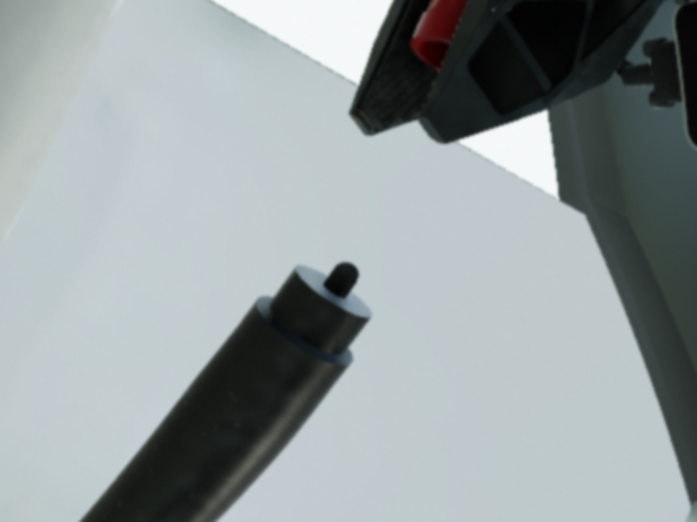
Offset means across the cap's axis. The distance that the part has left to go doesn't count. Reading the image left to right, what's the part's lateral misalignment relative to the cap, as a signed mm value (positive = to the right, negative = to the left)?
-2.0 mm
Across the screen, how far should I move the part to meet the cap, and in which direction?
2.0 mm to the right
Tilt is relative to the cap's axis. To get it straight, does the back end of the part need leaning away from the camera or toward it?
Toward the camera
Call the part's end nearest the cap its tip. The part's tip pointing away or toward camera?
toward
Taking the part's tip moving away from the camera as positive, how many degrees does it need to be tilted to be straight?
7°
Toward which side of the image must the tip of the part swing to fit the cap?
Left
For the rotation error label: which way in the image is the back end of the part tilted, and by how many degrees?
Left, 7°
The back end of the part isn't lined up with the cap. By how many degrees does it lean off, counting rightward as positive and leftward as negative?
-7°
